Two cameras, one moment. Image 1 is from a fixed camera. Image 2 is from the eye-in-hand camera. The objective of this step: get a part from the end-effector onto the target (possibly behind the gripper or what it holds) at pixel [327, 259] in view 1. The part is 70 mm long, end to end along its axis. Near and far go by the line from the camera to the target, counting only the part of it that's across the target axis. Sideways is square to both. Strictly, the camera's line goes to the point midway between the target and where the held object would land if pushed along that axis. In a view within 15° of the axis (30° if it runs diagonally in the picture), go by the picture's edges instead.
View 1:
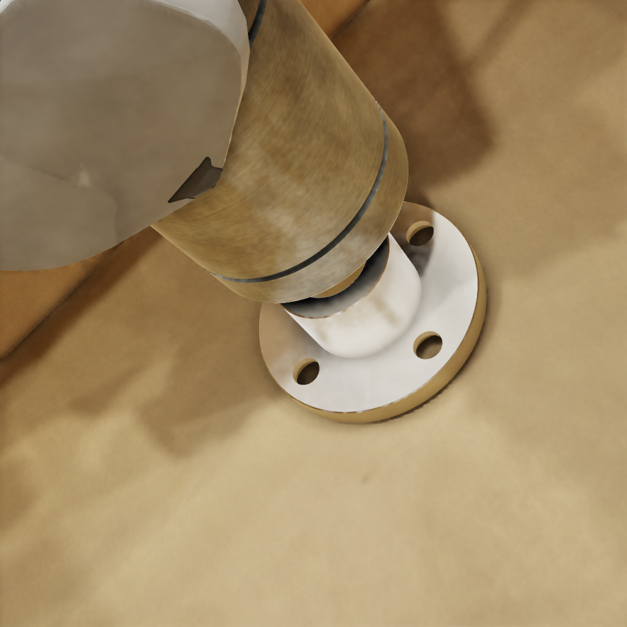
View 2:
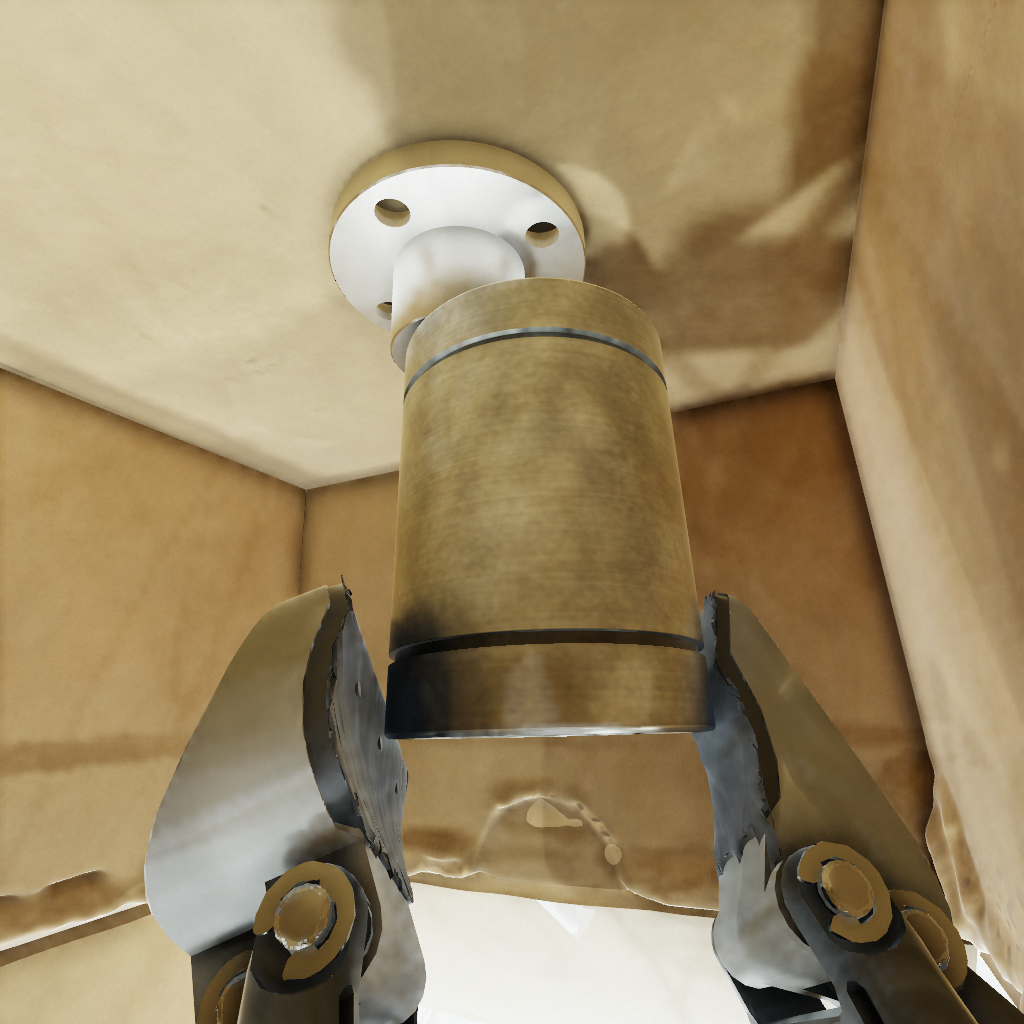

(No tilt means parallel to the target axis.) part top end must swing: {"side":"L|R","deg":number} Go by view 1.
{"side":"R","deg":4}
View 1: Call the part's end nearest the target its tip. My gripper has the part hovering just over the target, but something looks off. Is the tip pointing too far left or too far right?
Too far right.
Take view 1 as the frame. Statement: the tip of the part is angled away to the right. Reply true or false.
true
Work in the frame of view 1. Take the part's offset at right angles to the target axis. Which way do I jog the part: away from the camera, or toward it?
toward
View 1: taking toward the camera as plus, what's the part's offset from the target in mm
-14.5 mm
